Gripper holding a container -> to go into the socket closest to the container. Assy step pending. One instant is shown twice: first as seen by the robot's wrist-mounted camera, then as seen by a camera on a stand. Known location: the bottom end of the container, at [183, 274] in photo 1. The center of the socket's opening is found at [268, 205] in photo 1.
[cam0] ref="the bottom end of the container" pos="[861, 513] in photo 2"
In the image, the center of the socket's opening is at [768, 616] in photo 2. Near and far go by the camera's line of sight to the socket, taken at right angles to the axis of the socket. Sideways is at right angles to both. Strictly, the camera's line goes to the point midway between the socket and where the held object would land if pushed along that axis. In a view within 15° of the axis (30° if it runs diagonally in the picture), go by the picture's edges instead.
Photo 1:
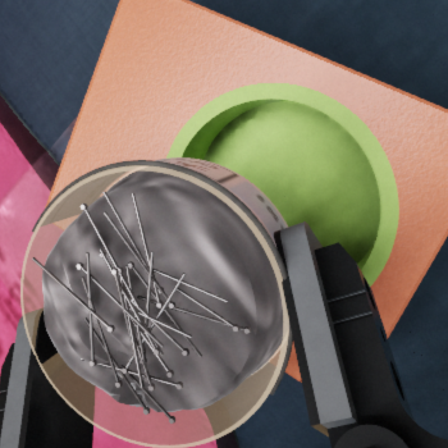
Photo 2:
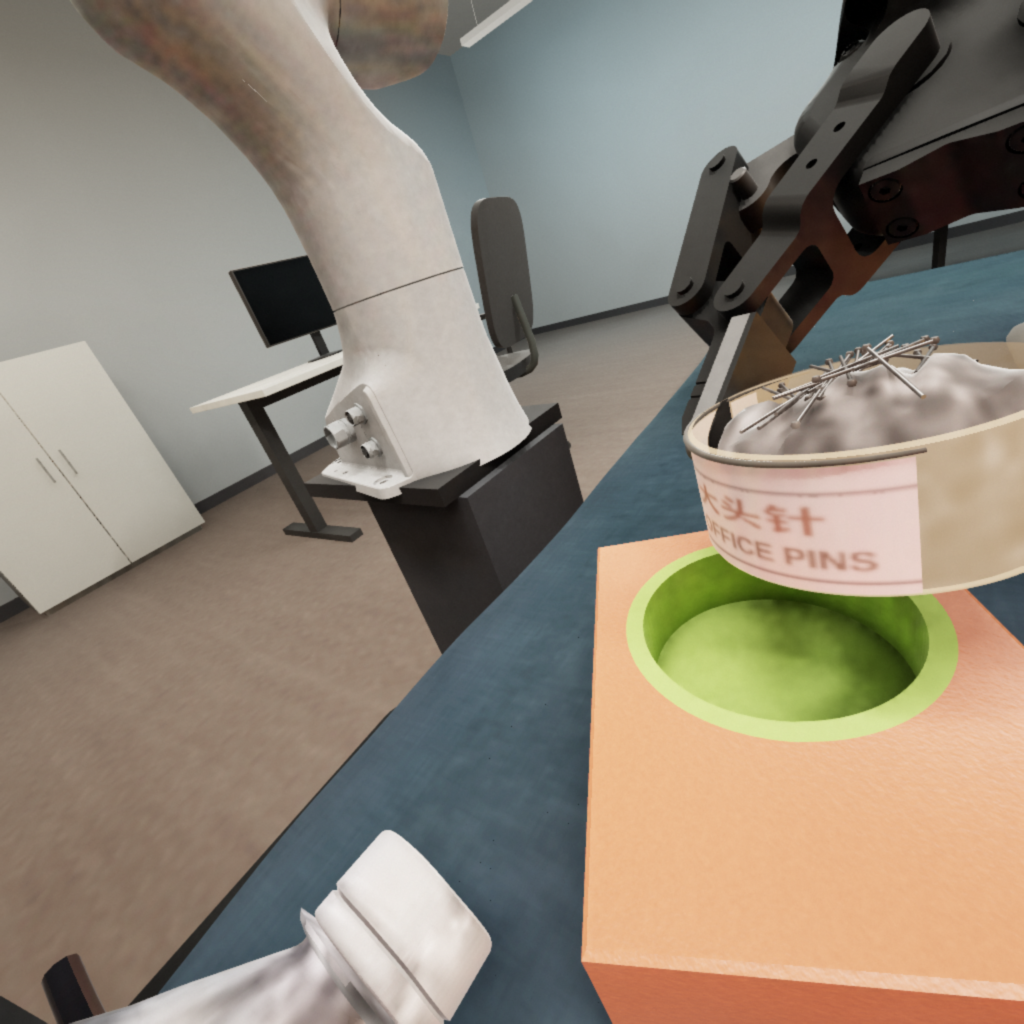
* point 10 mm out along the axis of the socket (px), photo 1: [258, 211]
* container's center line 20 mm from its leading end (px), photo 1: [152, 301]
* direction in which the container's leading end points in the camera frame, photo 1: [0.28, -0.08, 0.96]
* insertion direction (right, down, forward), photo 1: [0.38, -0.08, 0.92]
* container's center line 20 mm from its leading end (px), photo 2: [852, 419]
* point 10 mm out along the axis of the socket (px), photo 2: [765, 585]
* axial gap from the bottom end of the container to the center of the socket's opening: 30.3 mm
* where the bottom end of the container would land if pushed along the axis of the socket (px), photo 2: [860, 626]
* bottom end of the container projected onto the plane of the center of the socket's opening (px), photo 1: [225, 246]
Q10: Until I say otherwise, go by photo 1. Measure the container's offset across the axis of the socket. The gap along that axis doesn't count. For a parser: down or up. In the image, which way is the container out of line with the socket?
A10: down
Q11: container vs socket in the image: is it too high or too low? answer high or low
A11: low
